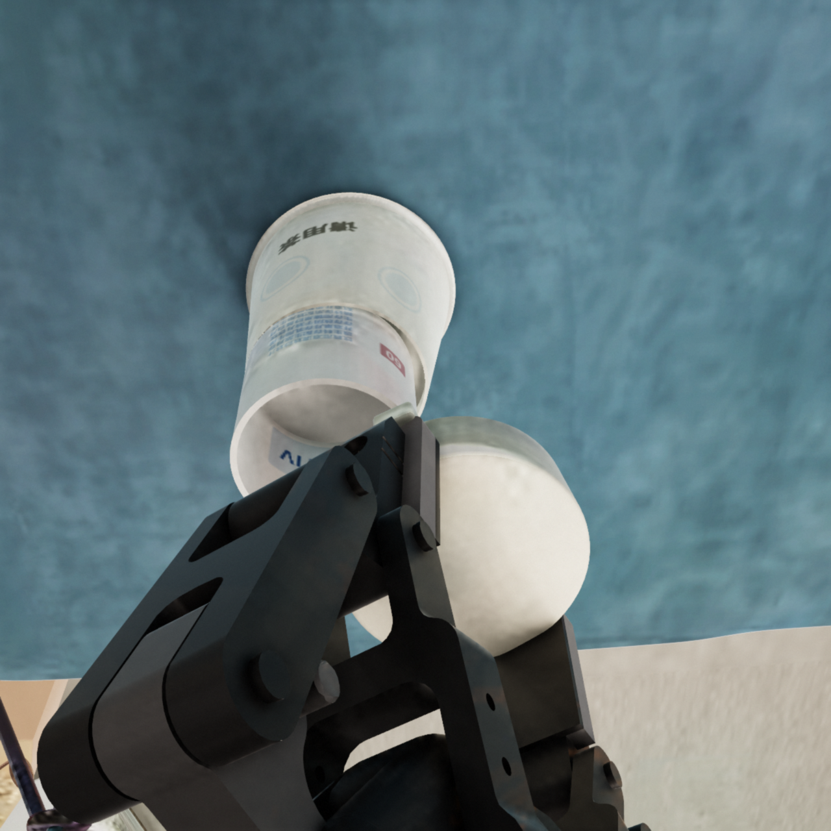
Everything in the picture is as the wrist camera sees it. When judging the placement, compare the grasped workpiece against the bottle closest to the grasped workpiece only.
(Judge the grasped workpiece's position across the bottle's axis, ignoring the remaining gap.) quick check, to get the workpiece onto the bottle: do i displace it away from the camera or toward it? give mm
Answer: toward the camera, 1 mm
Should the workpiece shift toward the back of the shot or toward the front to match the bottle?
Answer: Toward the front
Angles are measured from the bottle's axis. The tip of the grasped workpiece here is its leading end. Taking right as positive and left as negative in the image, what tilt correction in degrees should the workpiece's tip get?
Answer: 2.0°
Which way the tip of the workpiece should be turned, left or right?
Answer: It should be turned to the right.
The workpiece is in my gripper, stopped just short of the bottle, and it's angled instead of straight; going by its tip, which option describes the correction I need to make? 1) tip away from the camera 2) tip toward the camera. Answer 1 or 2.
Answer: 2
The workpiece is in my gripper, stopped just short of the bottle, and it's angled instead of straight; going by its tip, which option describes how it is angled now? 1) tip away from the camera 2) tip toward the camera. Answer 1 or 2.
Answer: 1
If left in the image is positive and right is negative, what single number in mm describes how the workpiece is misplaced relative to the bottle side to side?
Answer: -31 mm
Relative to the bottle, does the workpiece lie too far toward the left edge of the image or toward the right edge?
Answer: It lies too far toward the right edge.
